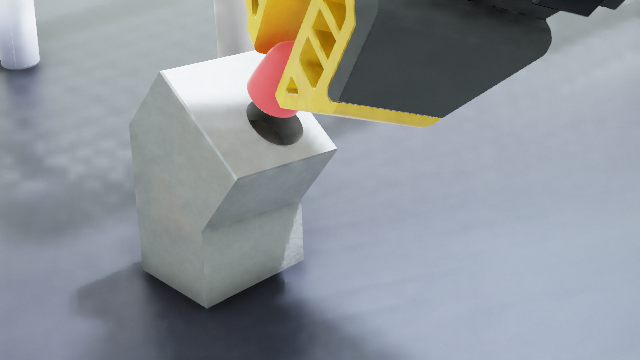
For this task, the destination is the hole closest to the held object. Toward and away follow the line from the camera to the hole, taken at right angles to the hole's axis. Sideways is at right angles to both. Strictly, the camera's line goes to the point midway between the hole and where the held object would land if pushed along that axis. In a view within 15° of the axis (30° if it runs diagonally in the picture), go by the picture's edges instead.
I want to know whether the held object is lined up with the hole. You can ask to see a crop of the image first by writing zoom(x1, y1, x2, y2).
zoom(150, 30, 320, 200)
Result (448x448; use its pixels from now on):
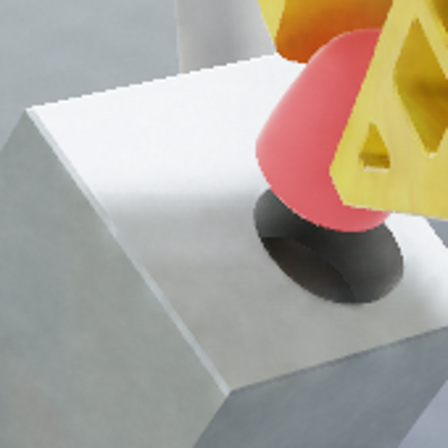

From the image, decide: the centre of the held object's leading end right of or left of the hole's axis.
Left

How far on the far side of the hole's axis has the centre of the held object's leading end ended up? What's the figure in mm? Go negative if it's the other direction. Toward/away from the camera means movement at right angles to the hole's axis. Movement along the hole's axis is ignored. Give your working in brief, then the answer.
Leading end at (323, 175), hole at (329, 240)
Gap along the axis ≈ 10.9 mm
Pushed straight in, it lands at (279, 241)
Its miss has a component of 28.9 px towards the camera
Scale that way ≈ 6.09 px/mm
Offset = 28.9 / 6.09 = 4.7 mm
Answer: -4.7
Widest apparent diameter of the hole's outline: 165 px
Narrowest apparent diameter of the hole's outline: 106 px
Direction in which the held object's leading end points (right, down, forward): [-0.45, 0.61, 0.65]
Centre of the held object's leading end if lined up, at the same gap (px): (373, 175)
